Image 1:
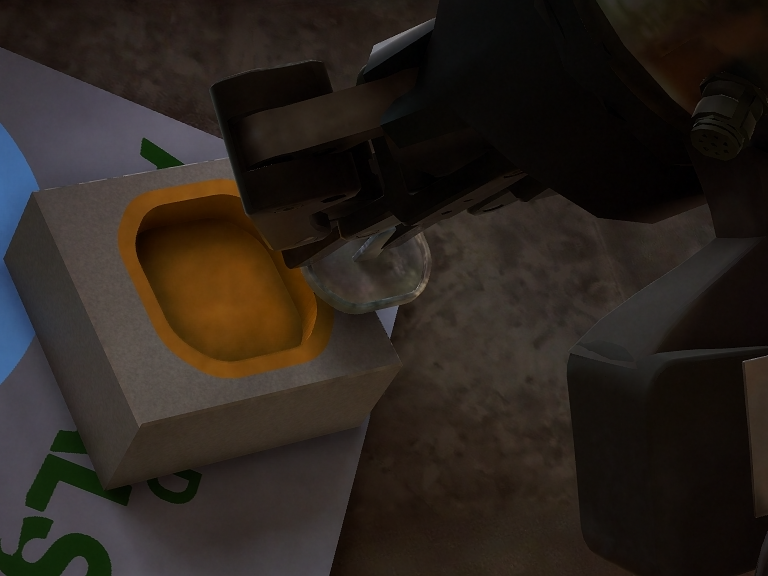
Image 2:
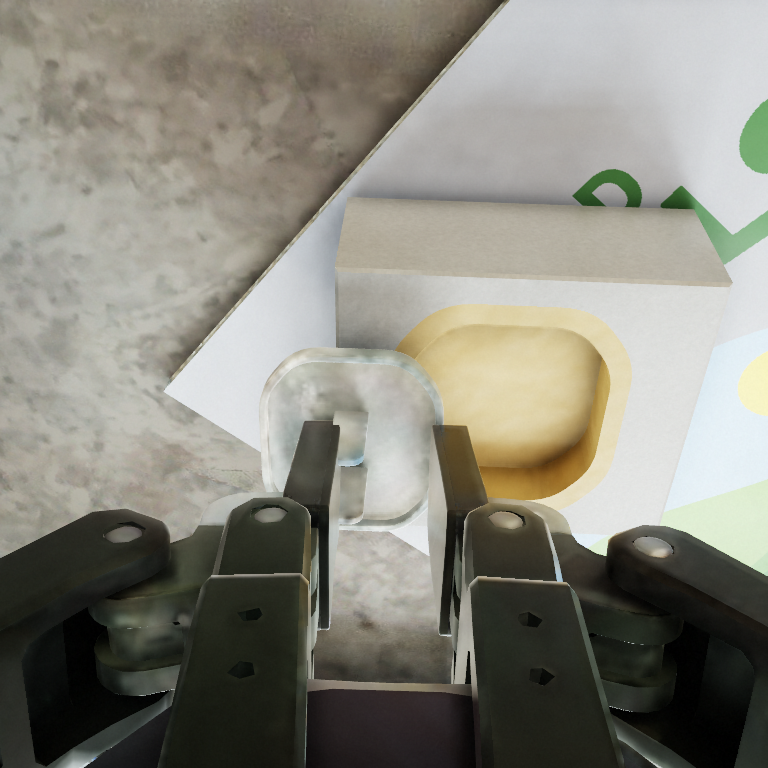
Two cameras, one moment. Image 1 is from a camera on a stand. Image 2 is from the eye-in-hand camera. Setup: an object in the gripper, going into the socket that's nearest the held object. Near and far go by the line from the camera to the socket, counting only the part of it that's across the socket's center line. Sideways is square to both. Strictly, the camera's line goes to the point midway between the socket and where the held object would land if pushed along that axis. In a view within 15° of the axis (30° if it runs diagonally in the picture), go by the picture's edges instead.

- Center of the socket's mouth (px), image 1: (226, 275)
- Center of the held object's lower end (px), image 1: (352, 236)
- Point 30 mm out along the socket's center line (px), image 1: (267, 203)
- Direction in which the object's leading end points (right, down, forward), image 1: [-0.40, 0.43, 0.81]
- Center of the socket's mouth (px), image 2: (503, 418)
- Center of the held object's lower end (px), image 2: (351, 438)
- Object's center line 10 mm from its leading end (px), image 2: (348, 469)
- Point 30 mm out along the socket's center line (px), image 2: (514, 529)
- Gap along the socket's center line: 11 mm
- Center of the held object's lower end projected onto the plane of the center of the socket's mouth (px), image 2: (356, 403)
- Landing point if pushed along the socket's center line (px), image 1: (336, 261)
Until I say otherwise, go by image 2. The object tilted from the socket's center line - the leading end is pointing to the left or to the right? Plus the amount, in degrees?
0.9° left
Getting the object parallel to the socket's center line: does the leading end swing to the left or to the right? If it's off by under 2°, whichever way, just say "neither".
neither
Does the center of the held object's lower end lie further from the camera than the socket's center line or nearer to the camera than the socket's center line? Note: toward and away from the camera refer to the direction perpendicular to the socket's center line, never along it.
Nearer
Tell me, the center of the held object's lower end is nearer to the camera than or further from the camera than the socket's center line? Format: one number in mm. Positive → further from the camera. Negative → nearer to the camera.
-4
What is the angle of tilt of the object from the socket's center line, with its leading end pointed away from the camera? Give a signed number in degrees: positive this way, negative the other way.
7.2
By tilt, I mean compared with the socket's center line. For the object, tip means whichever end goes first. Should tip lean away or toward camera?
toward
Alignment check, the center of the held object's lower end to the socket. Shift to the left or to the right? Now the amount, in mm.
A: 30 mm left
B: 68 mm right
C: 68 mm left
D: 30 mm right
D
